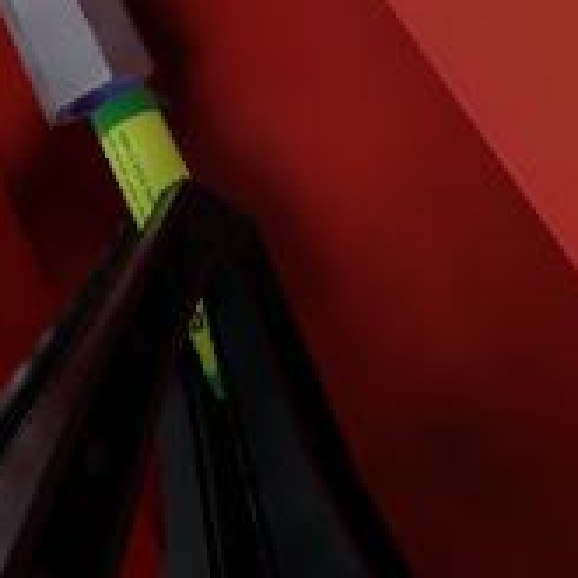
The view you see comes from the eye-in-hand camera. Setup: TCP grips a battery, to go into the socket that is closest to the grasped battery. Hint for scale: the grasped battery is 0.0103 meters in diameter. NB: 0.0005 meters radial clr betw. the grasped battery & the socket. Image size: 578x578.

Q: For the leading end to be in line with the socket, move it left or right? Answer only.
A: left
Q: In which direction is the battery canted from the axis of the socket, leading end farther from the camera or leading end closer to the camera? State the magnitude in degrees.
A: farther, 6.8°
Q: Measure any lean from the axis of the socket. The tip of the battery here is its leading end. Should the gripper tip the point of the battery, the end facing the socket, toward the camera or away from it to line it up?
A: Toward the camera
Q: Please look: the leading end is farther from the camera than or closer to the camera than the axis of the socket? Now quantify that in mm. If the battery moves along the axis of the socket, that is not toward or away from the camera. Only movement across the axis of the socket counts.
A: Can't tell exactly from this view: somewhere between 5.0 mm closer and 7.0 mm farther. I'd look again from closer, or from another side.
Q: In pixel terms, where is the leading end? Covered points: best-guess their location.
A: (117, 98)
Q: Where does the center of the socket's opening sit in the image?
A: (102, 98)
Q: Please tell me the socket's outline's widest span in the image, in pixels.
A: 72 px
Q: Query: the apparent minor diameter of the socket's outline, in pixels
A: 16 px
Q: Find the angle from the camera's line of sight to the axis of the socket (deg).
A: 77.5°
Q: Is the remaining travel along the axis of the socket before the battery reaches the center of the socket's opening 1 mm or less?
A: yes
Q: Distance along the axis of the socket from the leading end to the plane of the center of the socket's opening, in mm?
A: 0.8 mm
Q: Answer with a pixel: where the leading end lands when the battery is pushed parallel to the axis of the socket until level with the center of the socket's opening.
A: (115, 94)
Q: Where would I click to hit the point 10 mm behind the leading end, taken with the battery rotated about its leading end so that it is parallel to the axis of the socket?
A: (144, 157)
